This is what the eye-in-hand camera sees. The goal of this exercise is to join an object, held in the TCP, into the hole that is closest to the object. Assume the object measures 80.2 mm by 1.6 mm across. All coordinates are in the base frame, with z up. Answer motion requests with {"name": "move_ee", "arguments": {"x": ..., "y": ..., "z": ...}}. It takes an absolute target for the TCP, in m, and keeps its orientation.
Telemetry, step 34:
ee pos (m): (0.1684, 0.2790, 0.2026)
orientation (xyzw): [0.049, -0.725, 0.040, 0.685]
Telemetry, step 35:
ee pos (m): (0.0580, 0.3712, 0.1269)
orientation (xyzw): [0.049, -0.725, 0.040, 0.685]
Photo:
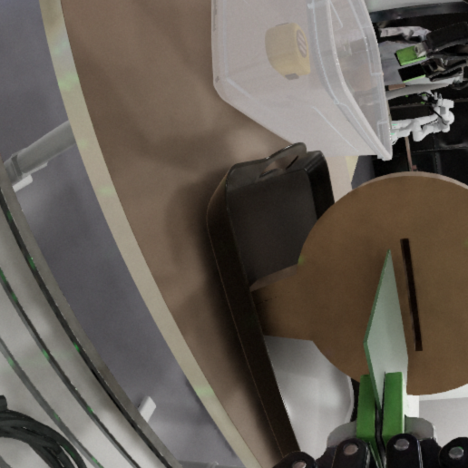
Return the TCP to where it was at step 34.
{"name": "move_ee", "arguments": {"x": 0.1684, "y": 0.2790, "z": 0.2026}}
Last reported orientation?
[0.049, -0.725, 0.040, 0.685]
